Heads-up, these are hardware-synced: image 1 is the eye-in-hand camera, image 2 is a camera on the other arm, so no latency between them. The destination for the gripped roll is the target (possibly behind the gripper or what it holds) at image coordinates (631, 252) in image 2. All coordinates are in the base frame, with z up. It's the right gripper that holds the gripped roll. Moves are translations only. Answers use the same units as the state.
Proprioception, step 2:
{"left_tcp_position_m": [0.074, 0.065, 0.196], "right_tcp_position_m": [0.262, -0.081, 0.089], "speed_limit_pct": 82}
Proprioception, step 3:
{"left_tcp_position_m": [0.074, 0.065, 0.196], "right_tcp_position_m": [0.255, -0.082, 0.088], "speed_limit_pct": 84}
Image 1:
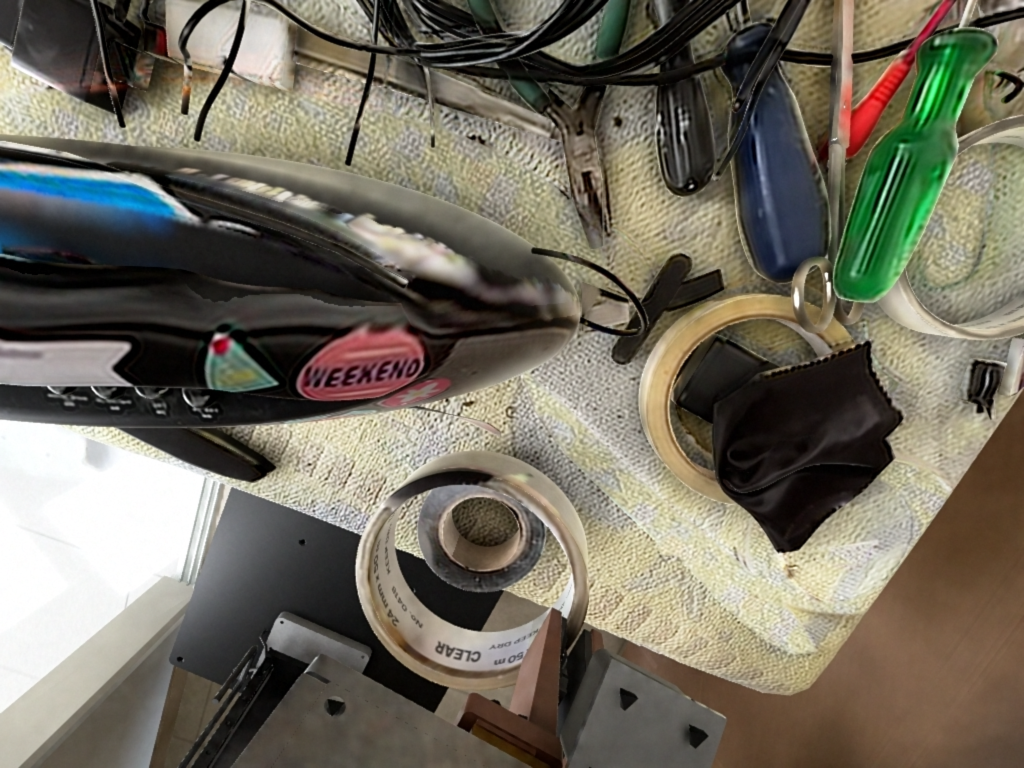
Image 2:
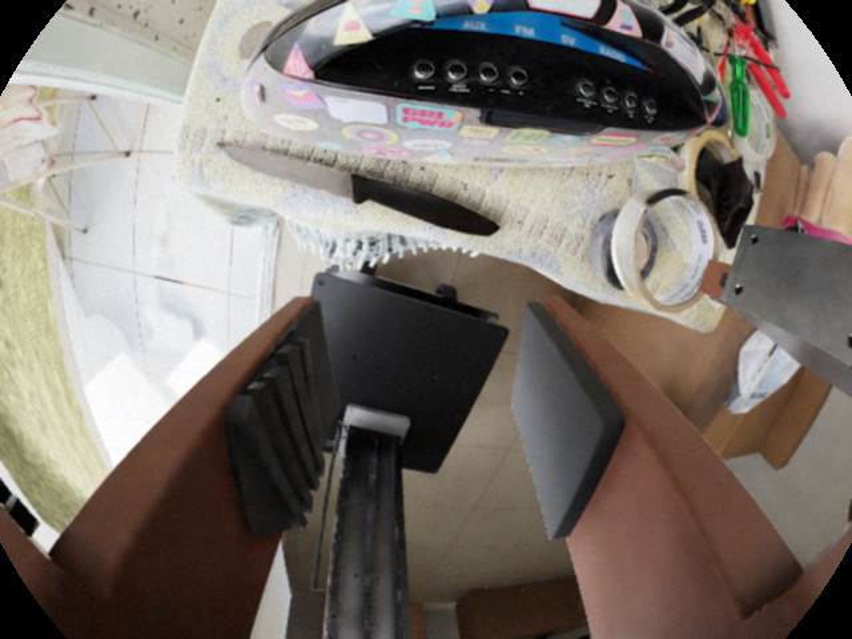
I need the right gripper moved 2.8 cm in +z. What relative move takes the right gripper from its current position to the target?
[0.000, 0.000, 0.028]

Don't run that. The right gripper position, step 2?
[0.262, -0.081, 0.089]

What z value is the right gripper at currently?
0.088 m
